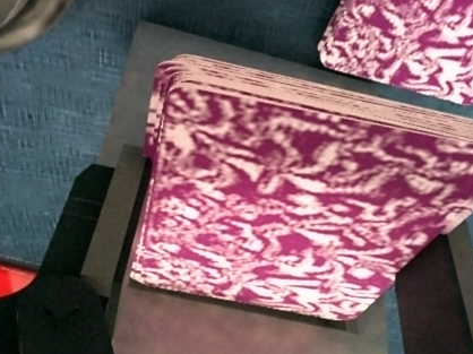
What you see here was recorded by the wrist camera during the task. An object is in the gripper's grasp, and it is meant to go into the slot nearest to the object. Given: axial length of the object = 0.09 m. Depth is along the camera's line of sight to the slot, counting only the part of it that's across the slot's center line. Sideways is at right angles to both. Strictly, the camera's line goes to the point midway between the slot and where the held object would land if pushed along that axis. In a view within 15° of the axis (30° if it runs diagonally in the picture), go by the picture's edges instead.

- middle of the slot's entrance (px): (234, 293)
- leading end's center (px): (237, 292)
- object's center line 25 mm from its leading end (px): (258, 257)
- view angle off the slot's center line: 31°
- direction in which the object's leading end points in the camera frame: [-0.18, 0.47, 0.86]
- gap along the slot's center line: 1.6 mm
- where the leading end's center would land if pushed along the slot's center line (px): (235, 294)
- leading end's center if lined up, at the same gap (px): (236, 290)
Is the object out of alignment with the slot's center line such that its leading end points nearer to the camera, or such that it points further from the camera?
further
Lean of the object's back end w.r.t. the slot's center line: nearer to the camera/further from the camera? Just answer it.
nearer
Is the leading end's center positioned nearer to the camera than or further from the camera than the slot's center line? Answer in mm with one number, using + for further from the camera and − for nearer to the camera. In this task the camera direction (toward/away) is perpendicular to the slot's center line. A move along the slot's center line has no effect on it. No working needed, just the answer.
-0.3
